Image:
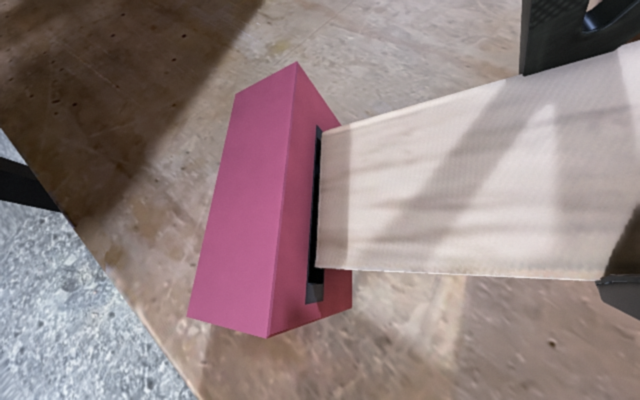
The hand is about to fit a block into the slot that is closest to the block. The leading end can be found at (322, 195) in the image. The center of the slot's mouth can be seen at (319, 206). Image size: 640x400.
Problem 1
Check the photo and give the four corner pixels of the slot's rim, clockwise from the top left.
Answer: (316, 136), (328, 148), (322, 284), (307, 285)

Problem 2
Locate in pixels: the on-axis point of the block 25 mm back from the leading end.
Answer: (386, 186)

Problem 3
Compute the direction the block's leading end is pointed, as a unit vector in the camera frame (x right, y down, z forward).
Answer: [-0.89, 0.11, 0.44]

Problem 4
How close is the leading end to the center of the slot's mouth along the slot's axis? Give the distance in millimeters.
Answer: 2.4 mm

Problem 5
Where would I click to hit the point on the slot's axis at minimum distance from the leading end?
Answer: (324, 205)

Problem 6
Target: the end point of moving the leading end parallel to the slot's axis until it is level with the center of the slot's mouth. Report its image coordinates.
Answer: (317, 196)

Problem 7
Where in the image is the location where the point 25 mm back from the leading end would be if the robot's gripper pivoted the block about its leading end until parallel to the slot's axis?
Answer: (385, 186)

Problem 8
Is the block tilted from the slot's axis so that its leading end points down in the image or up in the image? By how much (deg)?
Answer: 1 deg up

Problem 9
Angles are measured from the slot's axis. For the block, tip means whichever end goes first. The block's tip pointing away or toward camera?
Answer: toward

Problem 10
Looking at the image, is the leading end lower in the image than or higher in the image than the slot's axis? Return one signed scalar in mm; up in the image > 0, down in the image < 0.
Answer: +4.2

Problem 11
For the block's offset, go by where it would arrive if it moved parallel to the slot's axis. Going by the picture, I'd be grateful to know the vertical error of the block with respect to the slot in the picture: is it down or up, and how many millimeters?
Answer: Up, 4.2 mm
